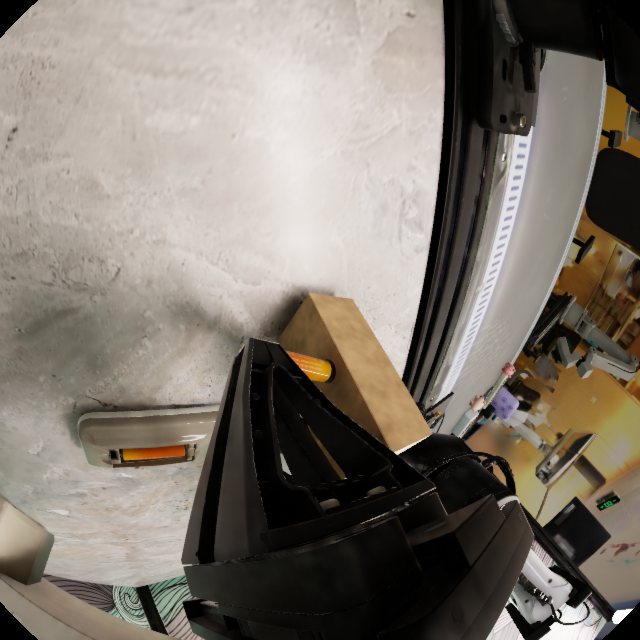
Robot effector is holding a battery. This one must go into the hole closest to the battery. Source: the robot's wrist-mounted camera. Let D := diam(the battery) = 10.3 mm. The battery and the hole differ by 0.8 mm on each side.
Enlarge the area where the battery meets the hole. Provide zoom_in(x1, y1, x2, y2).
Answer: zoom_in(280, 320, 380, 420)
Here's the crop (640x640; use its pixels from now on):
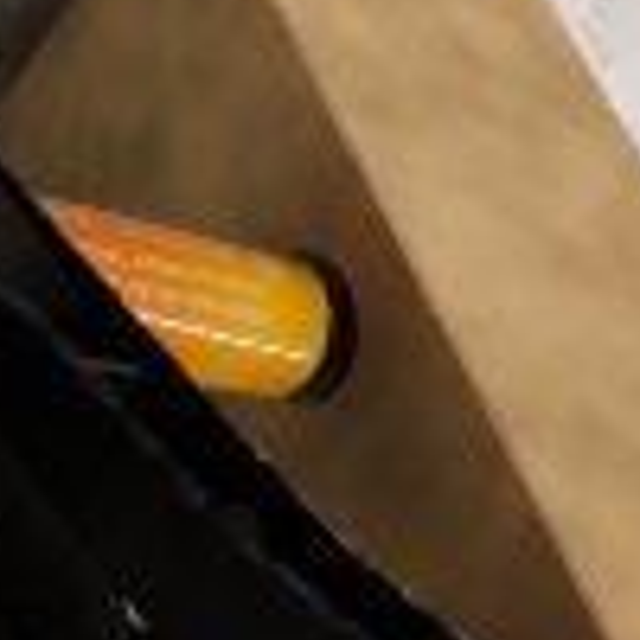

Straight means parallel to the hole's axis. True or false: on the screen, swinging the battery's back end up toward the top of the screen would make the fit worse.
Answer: True

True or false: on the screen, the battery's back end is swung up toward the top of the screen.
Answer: True
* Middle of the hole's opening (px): [305, 328]
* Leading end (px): [287, 329]
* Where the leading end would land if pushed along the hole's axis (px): [319, 327]

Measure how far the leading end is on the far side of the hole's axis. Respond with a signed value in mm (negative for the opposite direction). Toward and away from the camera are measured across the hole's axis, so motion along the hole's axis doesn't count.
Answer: -2
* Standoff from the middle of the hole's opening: 3 mm
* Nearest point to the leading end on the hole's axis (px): [273, 330]
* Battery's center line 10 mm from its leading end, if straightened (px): [179, 337]

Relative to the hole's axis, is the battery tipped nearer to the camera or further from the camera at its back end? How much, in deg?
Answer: 2° nearer
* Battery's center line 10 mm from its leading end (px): [183, 307]
